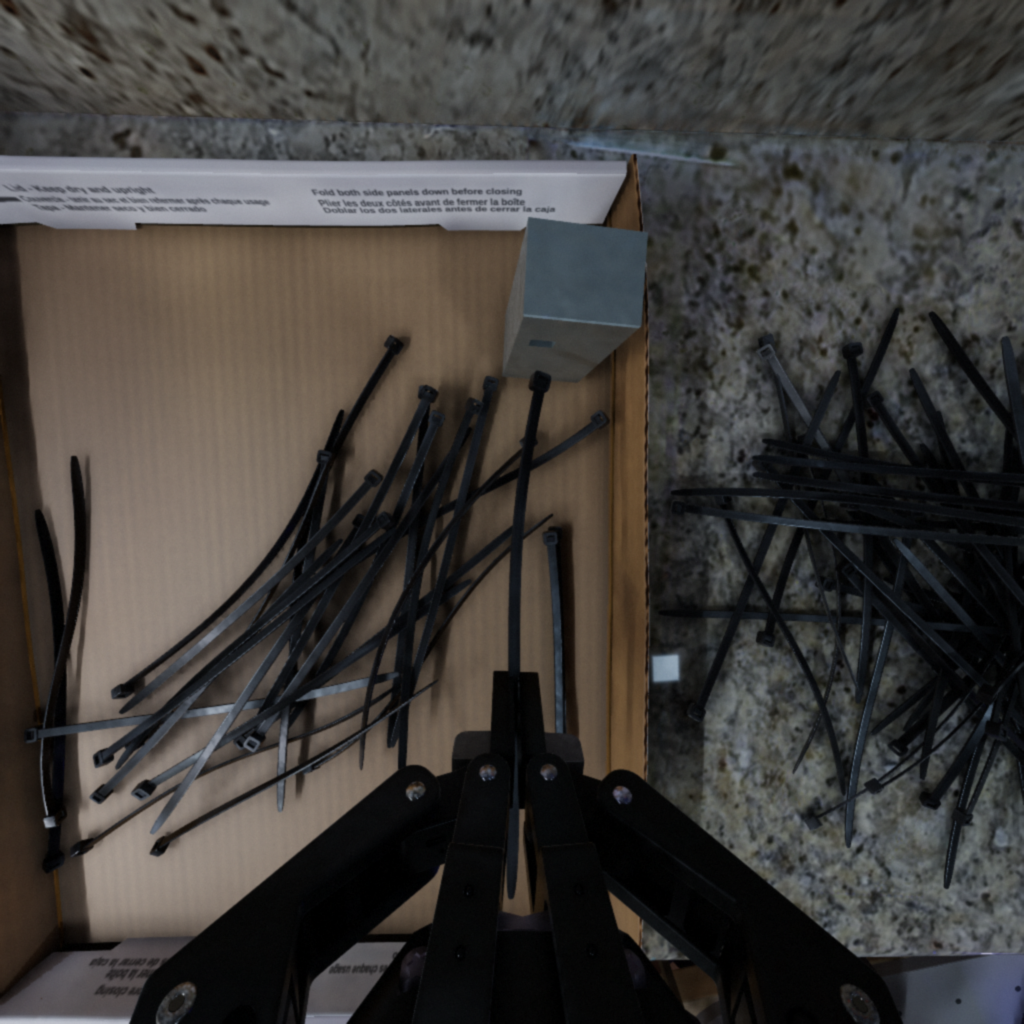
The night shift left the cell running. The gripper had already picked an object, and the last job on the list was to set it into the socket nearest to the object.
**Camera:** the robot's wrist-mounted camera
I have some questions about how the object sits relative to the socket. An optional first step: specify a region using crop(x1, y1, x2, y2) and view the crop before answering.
crop(470, 330, 610, 470)
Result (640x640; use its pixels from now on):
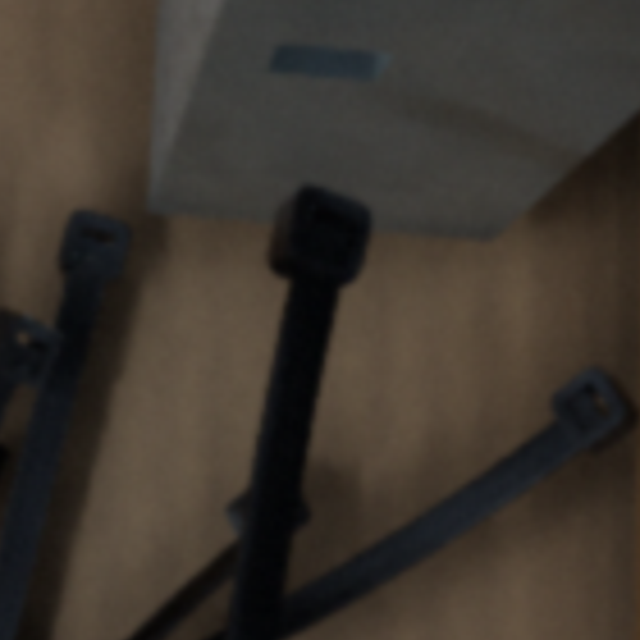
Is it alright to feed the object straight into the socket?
Not yet. Tilt the object's rear end 6.9° away from the viewer, pivoting on its leading end. Roll it 13.7° anticlockwise, as seen from its rear end. Then push it straight in.
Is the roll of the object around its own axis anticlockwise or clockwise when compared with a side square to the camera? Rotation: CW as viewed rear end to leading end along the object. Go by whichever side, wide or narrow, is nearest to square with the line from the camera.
clockwise
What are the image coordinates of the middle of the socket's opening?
(328, 62)
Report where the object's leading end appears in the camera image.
(324, 194)
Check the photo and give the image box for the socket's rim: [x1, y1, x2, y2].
[265, 43, 394, 81]
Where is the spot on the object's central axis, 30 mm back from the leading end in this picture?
(306, 534)
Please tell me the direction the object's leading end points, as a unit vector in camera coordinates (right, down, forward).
[0.06, -1.00, 0.05]
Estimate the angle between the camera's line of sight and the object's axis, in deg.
68.0°
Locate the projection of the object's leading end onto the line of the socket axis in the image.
(321, 195)
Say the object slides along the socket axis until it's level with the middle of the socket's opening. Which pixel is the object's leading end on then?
(332, 62)
